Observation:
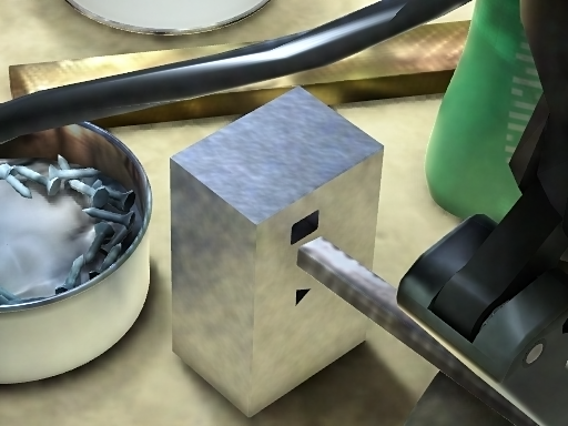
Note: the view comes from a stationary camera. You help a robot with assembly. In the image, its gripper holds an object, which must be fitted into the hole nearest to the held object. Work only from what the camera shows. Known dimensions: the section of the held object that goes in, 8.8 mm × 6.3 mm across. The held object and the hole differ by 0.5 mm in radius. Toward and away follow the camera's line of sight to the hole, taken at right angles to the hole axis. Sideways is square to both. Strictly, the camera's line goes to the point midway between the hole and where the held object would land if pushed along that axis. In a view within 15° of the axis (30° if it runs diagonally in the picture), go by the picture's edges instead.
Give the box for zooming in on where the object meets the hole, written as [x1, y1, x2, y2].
[240, 160, 420, 340]
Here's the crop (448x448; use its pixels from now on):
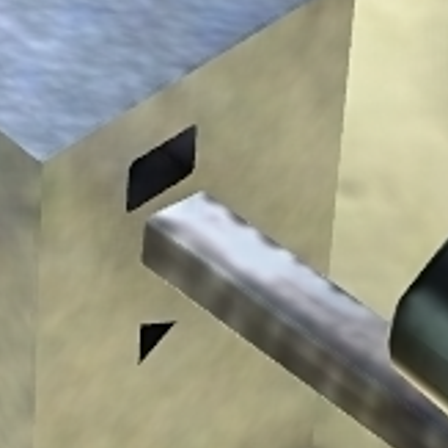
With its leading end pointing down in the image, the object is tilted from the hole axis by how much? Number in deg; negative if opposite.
+1.8
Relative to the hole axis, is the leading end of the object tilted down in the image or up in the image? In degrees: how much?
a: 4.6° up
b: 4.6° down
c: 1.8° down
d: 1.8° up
c
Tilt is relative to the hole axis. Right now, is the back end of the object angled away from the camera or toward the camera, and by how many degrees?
Toward the camera, 2.7 degrees
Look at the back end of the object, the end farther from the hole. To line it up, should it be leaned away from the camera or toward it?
Away
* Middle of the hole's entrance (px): (161, 168)
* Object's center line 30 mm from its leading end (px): (372, 371)
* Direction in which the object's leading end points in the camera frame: [-0.67, -0.48, 0.56]
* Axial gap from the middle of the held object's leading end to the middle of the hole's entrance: 5.2 mm
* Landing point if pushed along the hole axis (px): (136, 199)
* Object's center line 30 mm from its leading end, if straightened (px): (372, 383)
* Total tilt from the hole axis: 3.2°
